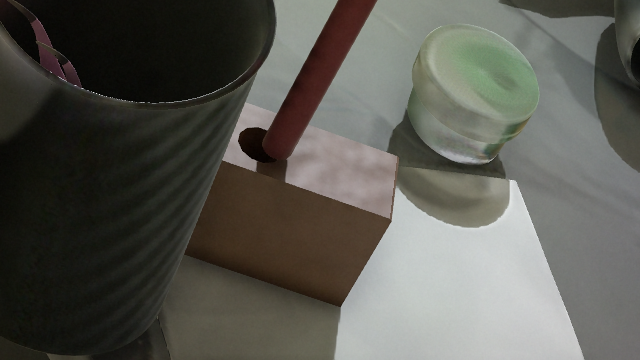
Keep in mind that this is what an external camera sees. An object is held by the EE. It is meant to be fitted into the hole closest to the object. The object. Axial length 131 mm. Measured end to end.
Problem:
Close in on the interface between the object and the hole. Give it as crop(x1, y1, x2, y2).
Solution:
crop(210, 60, 340, 190)
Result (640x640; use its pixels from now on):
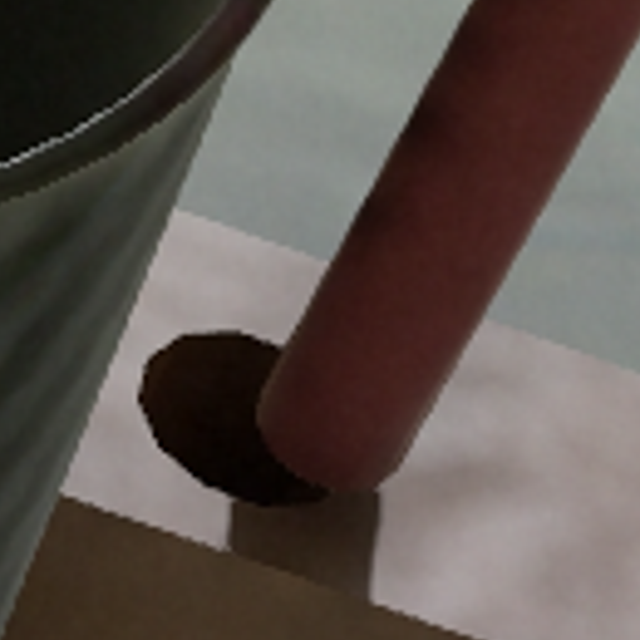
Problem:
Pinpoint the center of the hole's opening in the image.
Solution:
(249, 418)
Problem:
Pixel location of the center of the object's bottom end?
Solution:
(322, 443)
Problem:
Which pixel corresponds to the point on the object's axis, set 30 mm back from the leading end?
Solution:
(520, 82)
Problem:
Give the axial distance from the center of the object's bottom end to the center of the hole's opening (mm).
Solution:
1.2 mm
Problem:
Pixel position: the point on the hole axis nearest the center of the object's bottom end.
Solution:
(257, 403)
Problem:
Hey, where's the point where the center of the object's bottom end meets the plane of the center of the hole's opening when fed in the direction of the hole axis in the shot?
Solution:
(315, 457)
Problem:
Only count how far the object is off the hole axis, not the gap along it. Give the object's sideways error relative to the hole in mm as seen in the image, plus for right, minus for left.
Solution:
+4.3 mm
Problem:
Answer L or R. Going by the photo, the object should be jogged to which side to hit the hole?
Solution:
L
